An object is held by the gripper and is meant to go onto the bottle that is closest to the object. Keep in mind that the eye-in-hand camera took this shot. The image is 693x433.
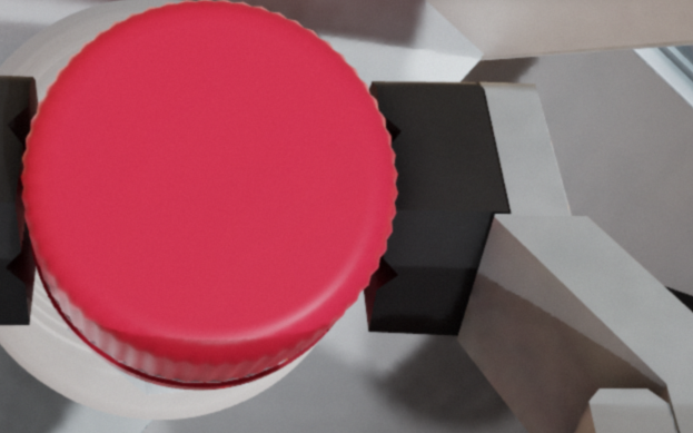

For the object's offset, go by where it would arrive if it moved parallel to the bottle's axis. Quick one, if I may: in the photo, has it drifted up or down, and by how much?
Up, 4.9 mm

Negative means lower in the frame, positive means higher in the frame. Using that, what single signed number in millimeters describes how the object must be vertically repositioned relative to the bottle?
-4.9 mm

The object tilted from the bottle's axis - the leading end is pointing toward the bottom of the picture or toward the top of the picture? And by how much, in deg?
down, 17°

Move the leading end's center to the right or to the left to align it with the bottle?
left

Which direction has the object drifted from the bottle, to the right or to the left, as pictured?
It has drifted to the right.

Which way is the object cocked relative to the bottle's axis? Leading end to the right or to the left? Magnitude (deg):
right, 1°

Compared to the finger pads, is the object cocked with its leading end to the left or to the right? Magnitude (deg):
left, 2°

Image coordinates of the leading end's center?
(197, 221)

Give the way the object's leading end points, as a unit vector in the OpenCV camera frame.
[-0.02, 0.27, 0.96]

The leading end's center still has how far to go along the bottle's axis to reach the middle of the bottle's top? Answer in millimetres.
Unclear when looking along the axis: roughly 2 to 16 mm. A look from the side would settle it.

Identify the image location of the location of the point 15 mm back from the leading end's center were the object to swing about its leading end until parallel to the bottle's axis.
(210, 239)

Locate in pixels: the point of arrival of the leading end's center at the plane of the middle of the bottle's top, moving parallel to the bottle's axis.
(193, 217)
